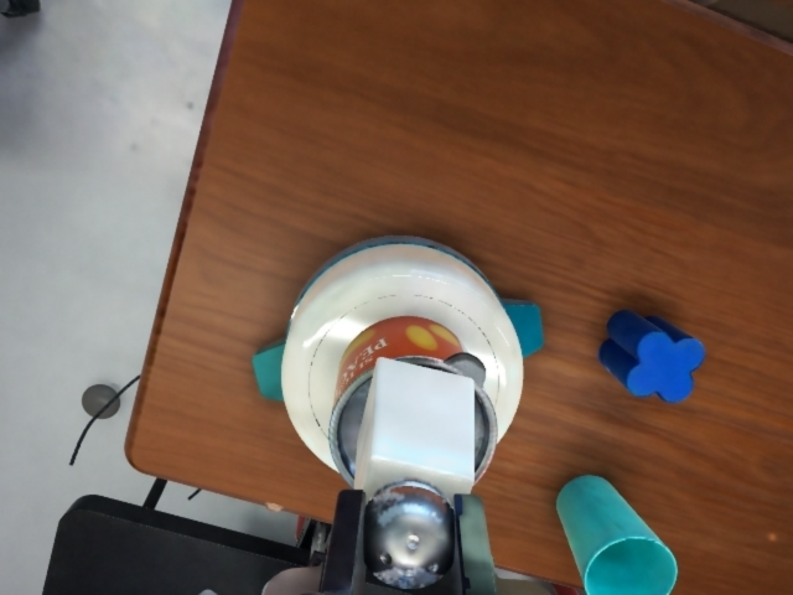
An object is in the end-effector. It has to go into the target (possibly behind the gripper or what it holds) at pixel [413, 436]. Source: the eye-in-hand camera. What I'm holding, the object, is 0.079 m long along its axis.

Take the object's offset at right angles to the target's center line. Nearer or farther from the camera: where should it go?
farther
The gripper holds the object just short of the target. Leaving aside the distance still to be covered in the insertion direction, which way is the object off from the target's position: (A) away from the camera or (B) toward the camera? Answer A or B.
B
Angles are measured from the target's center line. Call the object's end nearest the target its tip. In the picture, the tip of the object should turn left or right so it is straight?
left
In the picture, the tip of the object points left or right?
right
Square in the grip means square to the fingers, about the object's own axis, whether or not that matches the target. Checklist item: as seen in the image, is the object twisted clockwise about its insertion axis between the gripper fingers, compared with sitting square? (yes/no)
Yes
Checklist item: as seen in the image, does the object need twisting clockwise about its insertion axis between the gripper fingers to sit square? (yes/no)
No
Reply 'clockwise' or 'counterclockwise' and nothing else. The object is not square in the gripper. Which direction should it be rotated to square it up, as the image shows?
counterclockwise
